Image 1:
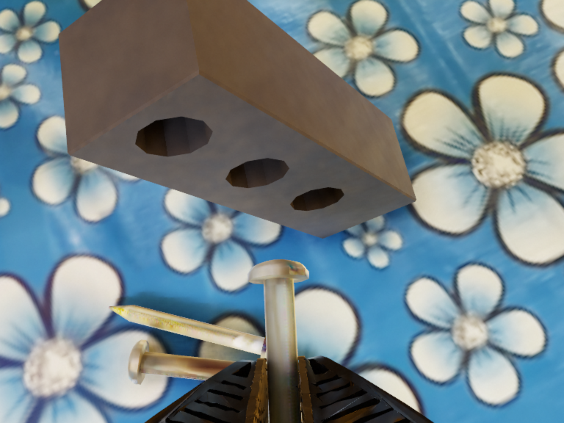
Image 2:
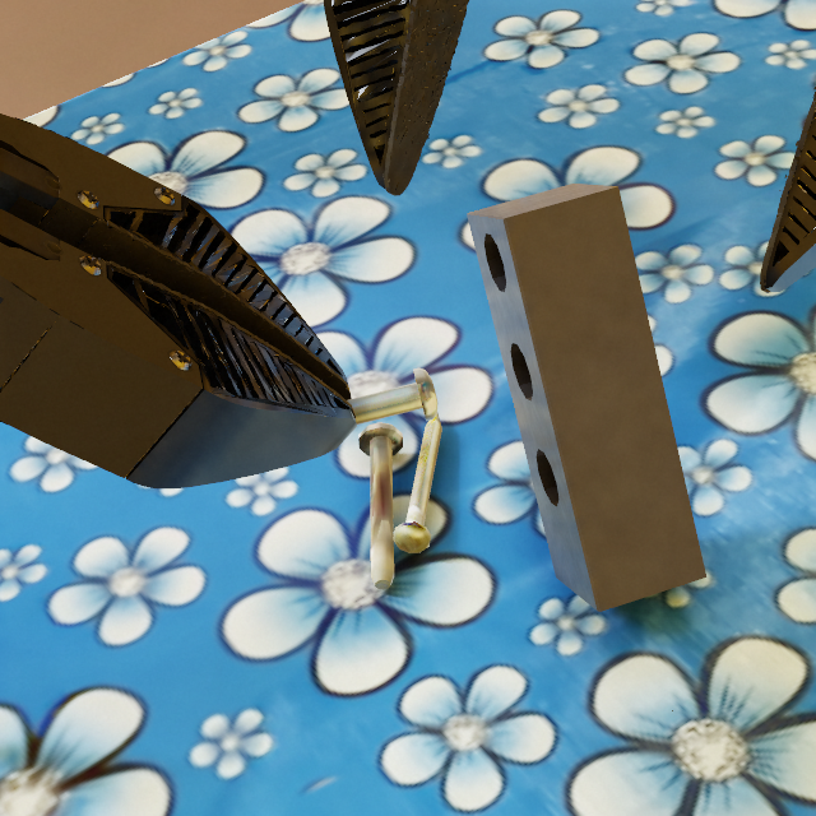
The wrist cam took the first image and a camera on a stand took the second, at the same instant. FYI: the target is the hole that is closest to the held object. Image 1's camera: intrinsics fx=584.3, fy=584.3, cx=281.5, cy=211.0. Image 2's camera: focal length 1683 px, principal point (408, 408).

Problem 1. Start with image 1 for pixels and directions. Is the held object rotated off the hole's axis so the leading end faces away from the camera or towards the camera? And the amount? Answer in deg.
5 deg towards

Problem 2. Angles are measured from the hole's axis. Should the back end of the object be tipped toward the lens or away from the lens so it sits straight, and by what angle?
Toward the lens, 5°

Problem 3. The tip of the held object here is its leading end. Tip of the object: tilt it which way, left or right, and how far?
9° to the left

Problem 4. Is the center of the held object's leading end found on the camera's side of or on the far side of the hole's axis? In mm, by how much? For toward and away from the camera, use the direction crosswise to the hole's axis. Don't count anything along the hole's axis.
2.0 mm to the camera's side

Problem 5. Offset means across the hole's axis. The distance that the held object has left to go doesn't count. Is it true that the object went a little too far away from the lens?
No
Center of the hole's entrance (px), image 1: (257, 173)
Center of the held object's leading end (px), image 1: (277, 262)
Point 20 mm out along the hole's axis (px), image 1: (276, 265)
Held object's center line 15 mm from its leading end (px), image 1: (281, 342)
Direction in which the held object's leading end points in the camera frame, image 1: [-0.05, -0.96, 0.28]
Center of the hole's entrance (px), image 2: (521, 371)
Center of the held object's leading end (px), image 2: (435, 391)
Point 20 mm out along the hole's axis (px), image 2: (435, 397)
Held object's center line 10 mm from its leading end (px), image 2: (389, 402)
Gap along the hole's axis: 19.9 mm
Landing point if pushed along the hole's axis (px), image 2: (521, 365)
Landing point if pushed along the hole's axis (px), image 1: (258, 169)
